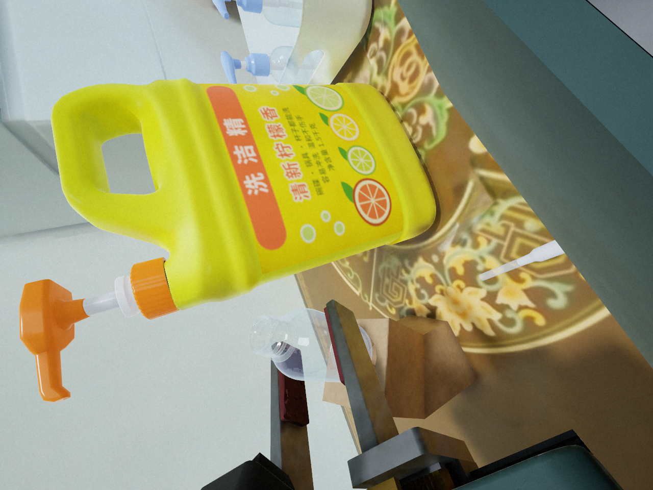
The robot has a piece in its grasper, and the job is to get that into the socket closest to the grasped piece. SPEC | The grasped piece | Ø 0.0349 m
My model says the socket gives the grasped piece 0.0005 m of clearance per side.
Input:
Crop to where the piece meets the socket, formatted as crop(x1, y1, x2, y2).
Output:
crop(210, 220, 480, 490)
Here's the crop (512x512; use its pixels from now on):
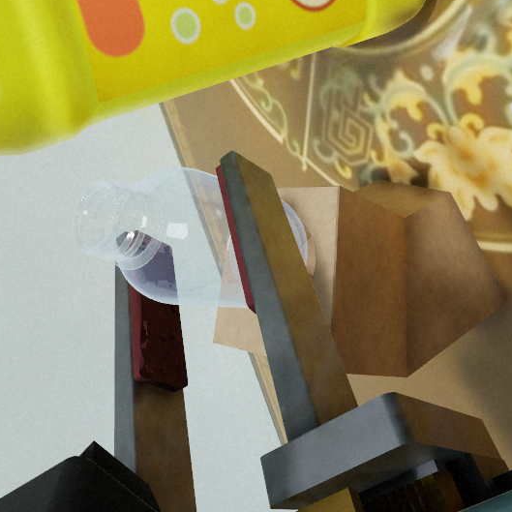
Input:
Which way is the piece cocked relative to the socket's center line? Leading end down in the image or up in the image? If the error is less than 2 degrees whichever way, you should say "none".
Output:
up
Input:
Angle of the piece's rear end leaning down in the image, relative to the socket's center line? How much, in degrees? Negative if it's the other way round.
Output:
2.8
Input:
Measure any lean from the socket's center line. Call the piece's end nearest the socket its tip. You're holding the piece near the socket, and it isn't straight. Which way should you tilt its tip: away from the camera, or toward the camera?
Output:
toward
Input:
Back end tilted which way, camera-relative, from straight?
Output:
Toward the camera.
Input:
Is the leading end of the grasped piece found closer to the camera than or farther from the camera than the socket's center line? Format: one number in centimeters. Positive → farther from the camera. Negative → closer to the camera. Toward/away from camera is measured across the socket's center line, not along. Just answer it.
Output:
-1.56
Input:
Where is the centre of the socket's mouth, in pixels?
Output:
(275, 258)
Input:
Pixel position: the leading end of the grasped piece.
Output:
(265, 249)
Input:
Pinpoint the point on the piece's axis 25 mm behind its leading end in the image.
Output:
(220, 240)
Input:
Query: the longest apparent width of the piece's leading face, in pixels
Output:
107
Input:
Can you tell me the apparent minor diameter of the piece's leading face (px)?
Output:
84
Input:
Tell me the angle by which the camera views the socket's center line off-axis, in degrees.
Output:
38.1
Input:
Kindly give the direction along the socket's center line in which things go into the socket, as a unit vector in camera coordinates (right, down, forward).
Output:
[0.67, 0.43, 0.60]
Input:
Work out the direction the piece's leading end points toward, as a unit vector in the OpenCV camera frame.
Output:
[0.61, 0.39, 0.69]
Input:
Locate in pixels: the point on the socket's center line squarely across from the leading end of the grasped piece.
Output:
(231, 246)
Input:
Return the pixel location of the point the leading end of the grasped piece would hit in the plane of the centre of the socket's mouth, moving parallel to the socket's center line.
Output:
(309, 263)
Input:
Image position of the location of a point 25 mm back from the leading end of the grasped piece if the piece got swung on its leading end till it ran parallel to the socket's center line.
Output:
(214, 234)
